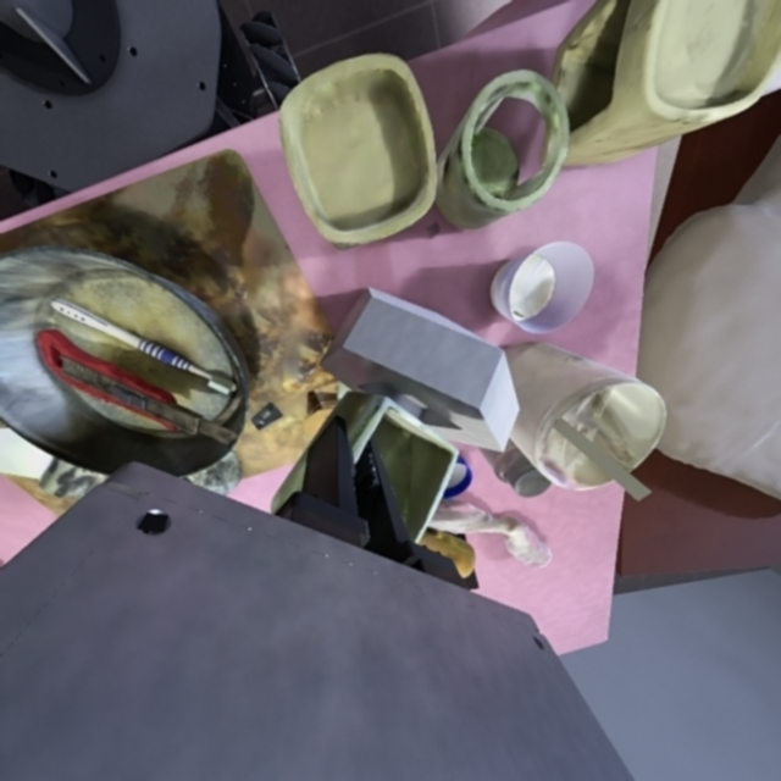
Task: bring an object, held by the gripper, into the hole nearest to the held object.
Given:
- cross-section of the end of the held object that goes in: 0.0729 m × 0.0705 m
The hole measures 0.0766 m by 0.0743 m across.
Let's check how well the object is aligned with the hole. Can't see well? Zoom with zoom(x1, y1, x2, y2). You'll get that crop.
zoom(320, 260, 590, 530)
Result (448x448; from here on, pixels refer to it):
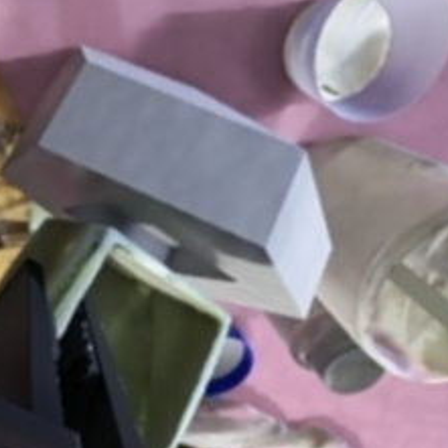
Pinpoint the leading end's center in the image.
(133, 261)
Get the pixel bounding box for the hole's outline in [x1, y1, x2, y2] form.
[56, 199, 244, 285]
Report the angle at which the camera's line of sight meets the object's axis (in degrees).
81.2 degrees
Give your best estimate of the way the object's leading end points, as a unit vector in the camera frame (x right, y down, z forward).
[0.51, -0.83, 0.22]
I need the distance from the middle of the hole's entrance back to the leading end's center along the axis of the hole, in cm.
1.53 cm
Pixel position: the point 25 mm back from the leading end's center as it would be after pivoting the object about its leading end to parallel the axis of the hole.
(107, 315)
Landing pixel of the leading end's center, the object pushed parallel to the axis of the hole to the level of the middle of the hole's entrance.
(148, 230)
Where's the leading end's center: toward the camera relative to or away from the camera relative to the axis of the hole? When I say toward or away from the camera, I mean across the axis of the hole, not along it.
toward
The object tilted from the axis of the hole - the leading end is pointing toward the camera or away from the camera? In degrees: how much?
toward, 0.3 degrees
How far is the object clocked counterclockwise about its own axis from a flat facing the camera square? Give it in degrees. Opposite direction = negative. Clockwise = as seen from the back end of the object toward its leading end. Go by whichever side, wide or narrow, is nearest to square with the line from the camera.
-30.8
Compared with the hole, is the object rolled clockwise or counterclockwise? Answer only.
clockwise
